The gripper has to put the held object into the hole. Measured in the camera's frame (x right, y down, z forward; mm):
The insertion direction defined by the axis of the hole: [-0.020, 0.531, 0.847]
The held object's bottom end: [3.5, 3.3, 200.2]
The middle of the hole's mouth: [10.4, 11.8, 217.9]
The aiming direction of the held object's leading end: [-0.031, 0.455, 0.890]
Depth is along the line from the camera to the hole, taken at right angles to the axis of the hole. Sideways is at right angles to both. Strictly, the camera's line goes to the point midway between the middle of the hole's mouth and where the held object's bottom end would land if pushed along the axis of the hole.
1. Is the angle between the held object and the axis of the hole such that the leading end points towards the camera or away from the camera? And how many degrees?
5° away
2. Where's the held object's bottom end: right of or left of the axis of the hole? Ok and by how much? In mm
7 mm left
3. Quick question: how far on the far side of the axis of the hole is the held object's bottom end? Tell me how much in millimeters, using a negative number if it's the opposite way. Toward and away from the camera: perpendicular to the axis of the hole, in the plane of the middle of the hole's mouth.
-3
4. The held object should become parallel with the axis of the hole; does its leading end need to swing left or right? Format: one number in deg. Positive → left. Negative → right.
-1
